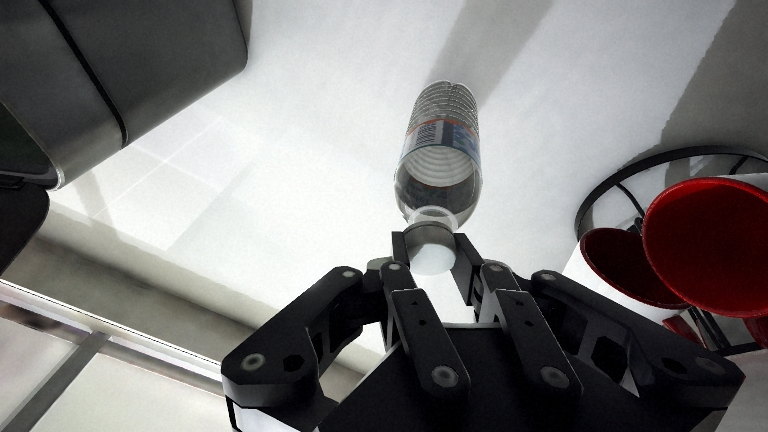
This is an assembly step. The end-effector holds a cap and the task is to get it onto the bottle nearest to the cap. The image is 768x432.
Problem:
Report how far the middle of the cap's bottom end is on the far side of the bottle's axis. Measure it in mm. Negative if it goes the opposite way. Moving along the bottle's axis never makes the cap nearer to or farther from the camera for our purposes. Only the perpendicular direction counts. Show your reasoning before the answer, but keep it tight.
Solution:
Leading end at (426, 239), bottle at (432, 225)
Gap along the axis ≈ 27.1 mm
Pushed straight on, it lands at (430, 208)
Its miss has a component of 17.3 px to the near side
Scale that way ≈ 1.15 px/mm
Offset = 17.3 / 1.15 = 15.0 mm
So: -15.0
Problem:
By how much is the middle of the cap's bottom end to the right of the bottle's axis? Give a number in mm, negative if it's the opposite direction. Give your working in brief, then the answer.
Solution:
Leading end at (426, 239), bottle at (432, 225)
Gap along the axis ≈ 27.1 mm
Pushed straight on, it lands at (430, 208)
Its miss has a component of 3.8 px left
Scale that way ≈ 1.59 px/mm
Offset = 3.8 / 1.59 = 2.4 mm
So: -2.4
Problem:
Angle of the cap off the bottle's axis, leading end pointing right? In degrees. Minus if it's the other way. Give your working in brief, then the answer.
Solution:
Leading end at (426, 239)
10 mm back along its center line: (428, 253)
If it were straight, that would be at (425, 253)
The difference has a component of 3.3 px right
At about 1.89 px/mm, that's 3.3 / 1.89 = 1.7 mm
Its tail end leans asin(1.7 / 10) = 10° that way, so its leading end points left
So: -10
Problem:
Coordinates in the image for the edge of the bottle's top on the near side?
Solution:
(434, 207)
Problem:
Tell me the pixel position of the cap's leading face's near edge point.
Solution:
(429, 220)
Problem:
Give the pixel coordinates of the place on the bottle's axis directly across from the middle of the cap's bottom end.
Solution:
(428, 257)
